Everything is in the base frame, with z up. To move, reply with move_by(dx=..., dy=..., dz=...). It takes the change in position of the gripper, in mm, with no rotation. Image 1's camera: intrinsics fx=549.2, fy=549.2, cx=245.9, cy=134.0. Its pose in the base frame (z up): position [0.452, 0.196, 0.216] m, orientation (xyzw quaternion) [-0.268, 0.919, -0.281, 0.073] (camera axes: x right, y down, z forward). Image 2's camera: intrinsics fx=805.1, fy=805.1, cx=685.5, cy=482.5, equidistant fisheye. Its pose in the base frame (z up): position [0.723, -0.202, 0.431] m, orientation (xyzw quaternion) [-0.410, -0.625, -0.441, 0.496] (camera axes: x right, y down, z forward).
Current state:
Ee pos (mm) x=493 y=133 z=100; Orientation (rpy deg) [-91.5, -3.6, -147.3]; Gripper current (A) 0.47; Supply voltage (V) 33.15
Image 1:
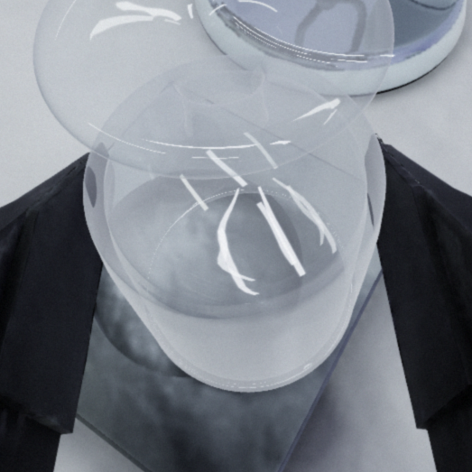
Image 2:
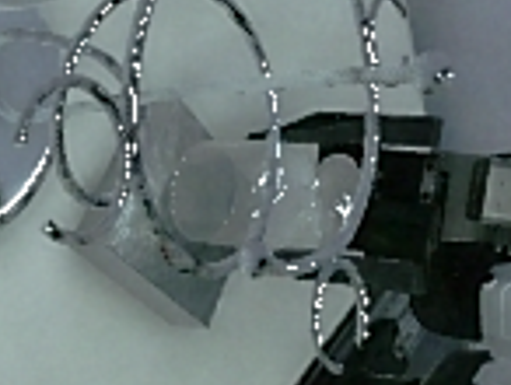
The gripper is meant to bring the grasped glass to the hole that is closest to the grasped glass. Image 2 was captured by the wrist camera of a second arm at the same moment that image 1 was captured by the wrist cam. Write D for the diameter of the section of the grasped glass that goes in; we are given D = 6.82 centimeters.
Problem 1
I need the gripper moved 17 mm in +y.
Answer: move_by(dx=0, dy=17, dz=0)

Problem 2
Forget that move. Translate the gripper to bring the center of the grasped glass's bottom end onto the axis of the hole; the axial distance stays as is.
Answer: move_by(dx=19, dy=3, dz=0)

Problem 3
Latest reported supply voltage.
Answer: 33.15 V
